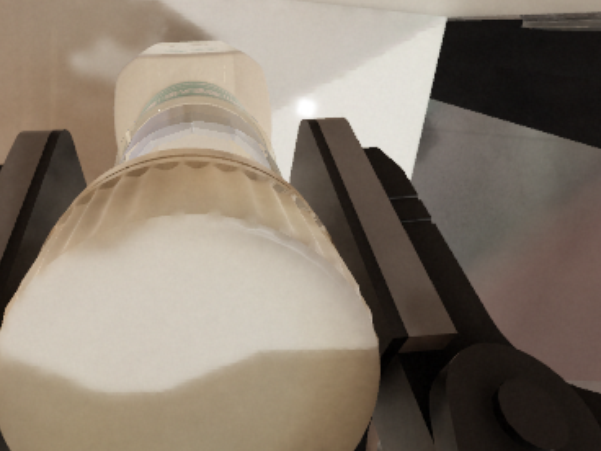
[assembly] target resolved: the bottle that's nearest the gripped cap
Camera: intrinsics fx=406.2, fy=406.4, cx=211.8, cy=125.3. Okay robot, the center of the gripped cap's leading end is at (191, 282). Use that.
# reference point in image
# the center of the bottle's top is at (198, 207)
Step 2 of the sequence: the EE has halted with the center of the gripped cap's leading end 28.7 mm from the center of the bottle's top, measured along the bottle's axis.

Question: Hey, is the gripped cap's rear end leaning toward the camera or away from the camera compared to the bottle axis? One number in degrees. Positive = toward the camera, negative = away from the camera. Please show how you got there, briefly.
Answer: If it were straight, the gripped cap would be seen about 35° from end-on
It's seen about 34° from end-on
Its rear end leans 35 - 34 = 1° toward the camera, so its leading end points away from the camera
Answer: 1
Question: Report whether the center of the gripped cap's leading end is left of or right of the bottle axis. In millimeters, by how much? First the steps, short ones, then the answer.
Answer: Leading end at (191, 282), bottle at (198, 207)
Gap along the axis ≈ 28.7 mm
Pushed straight on, it lands at (190, 200)
Its miss has a component of 8.2 px left
Scale that way ≈ 4.66 px/mm
Offset = 8.2 / 4.66 = 1.8 mm
Answer: 1.8 mm left
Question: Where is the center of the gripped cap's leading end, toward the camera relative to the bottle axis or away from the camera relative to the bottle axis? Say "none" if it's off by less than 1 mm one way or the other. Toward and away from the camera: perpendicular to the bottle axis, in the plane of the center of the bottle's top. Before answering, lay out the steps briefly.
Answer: Leading end at (191, 282), bottle at (198, 207)
Gap along the axis ≈ 28.7 mm
Pushed straight on, it lands at (190, 200)
Its miss has a component of 7.2 px toward the camera
Scale that way ≈ 4.31 px/mm
Offset = 7.2 / 4.31 = 1.7 mm
Answer: Toward
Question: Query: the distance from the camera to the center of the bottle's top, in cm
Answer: 8.9 cm
